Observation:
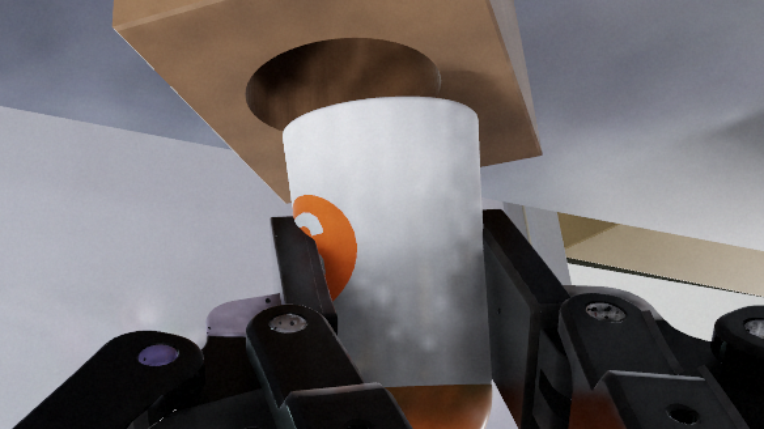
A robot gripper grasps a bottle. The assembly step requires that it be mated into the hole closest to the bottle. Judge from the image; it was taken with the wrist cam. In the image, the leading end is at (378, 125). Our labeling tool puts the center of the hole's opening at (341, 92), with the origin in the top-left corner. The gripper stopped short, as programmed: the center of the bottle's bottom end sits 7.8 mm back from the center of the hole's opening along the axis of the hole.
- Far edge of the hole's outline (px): (347, 137)
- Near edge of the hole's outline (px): (335, 38)
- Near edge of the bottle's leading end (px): (377, 96)
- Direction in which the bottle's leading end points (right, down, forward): [-0.03, -0.96, 0.27]
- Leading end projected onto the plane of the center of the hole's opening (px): (374, 89)
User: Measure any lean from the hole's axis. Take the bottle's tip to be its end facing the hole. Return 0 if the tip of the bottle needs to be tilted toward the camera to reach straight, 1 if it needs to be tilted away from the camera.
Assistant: 1
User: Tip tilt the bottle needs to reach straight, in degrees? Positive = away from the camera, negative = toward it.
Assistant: +12°
